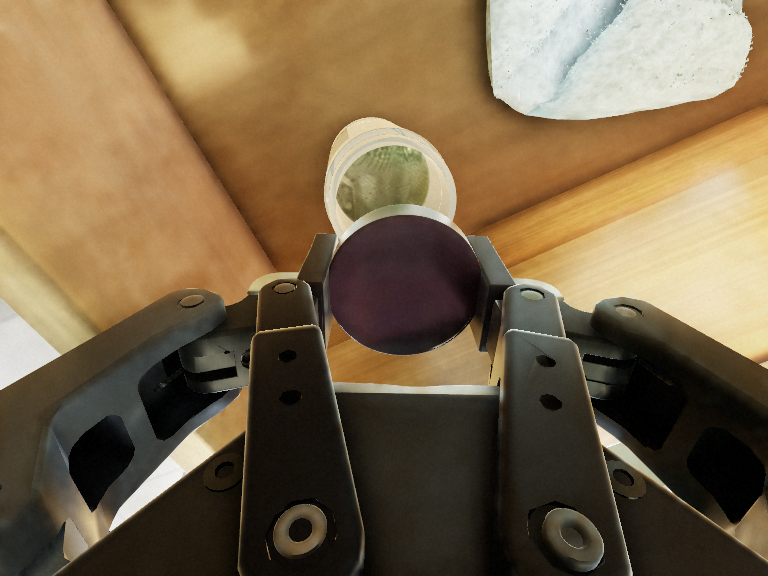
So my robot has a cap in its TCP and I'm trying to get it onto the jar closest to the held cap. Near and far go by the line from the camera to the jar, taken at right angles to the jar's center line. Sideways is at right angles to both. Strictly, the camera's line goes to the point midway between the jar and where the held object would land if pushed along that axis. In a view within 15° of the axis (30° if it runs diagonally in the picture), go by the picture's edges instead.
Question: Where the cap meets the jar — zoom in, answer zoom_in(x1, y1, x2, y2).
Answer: zoom_in(200, 50, 570, 420)
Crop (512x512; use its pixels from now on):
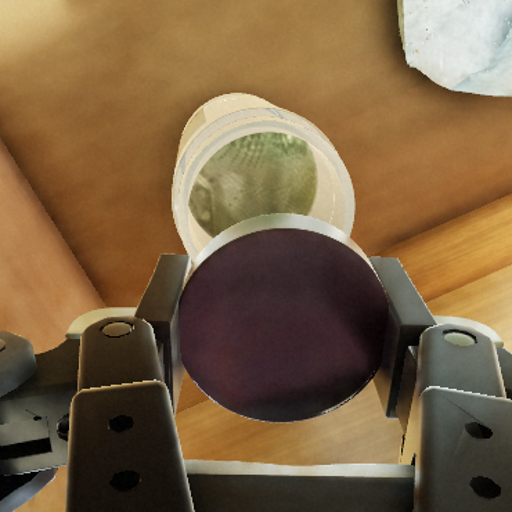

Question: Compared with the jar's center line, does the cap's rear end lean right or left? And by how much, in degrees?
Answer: left, 6°

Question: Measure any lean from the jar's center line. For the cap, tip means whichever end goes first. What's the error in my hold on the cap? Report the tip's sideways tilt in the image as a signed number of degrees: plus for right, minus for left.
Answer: 6°

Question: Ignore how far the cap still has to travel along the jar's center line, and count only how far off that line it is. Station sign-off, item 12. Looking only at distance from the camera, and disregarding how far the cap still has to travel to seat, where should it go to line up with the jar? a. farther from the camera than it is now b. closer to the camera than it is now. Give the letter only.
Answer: b

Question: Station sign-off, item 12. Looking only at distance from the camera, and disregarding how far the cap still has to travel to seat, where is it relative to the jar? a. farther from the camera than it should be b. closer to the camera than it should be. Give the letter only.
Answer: a

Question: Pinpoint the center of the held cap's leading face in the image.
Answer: (280, 311)

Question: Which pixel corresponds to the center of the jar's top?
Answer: (267, 216)

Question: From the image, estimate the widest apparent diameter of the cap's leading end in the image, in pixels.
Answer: 198 px

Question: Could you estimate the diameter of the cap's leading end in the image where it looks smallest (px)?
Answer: 180 px

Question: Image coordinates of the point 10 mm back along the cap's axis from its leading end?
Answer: (282, 331)

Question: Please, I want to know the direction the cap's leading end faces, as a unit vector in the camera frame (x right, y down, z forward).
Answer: [0.01, -0.44, 0.90]

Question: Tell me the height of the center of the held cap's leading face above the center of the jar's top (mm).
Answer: 6 mm

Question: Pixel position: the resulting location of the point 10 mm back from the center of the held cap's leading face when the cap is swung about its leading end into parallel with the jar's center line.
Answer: (288, 331)

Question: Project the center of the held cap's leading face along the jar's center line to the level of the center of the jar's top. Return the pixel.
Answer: (276, 300)
